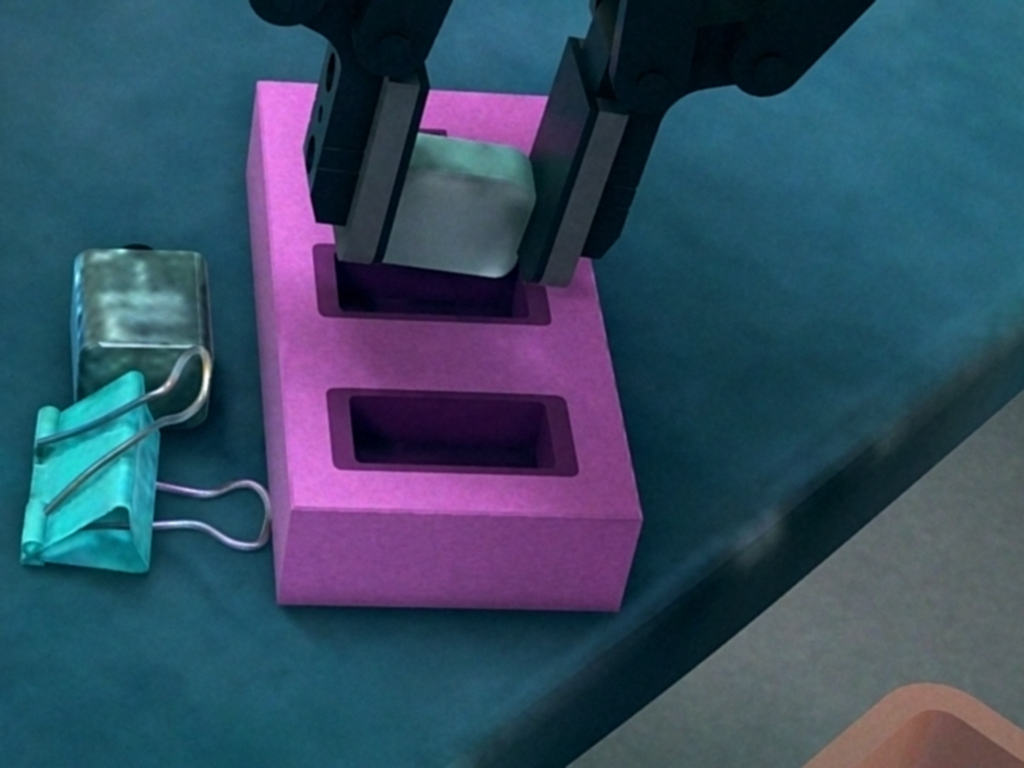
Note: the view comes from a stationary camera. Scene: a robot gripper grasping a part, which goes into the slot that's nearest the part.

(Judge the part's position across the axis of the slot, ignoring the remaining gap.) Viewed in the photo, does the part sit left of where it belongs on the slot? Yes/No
Yes
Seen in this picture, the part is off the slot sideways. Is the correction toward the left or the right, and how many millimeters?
Toward the right, 1 mm
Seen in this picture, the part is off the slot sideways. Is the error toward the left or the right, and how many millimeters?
Toward the left, 1 mm
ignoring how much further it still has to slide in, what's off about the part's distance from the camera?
it's too far
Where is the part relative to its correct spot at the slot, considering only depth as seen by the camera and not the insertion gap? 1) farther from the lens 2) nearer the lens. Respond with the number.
1
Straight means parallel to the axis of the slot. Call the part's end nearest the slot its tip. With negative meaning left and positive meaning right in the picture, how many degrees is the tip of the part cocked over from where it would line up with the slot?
-5°
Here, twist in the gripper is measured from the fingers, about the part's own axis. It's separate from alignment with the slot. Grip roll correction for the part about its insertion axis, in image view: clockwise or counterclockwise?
counterclockwise
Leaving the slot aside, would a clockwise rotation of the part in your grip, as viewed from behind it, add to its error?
Yes
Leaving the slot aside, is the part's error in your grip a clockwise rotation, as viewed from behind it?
Yes
